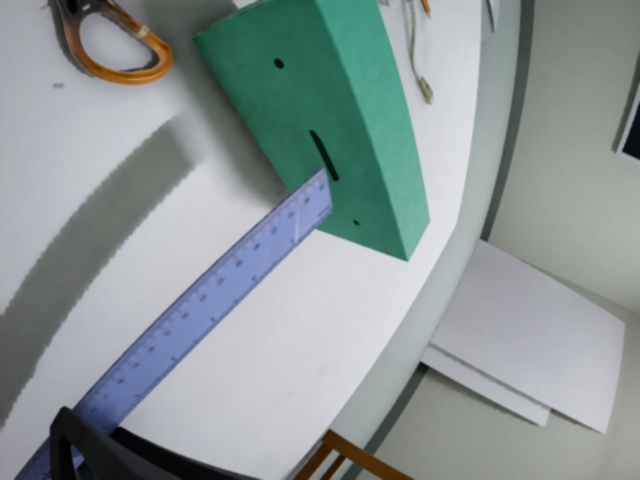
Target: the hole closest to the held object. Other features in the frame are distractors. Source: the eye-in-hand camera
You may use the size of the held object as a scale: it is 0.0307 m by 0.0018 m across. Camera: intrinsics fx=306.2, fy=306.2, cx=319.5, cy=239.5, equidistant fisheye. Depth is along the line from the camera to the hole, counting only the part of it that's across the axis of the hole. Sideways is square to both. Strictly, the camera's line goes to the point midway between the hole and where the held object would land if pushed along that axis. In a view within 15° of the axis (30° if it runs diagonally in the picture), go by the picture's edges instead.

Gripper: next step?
Tilt the held object's back end 9° right, pivoting on its leading end. Twist it 11° counterclockwise, as seen from its back end. Move the held object 11.3 mm left. Then push it straight in.

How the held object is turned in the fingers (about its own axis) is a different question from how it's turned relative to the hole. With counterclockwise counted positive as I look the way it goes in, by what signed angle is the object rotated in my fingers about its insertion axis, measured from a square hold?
-7°

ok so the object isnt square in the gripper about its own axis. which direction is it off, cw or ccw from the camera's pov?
cw

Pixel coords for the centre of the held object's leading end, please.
[329, 189]

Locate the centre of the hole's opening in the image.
[325, 157]

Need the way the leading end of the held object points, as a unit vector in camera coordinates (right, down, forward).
[0.66, -0.66, 0.36]

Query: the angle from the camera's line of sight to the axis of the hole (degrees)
58°

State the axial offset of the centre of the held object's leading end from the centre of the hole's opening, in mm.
12.4 mm

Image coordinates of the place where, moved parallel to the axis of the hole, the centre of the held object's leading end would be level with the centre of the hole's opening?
[342, 172]
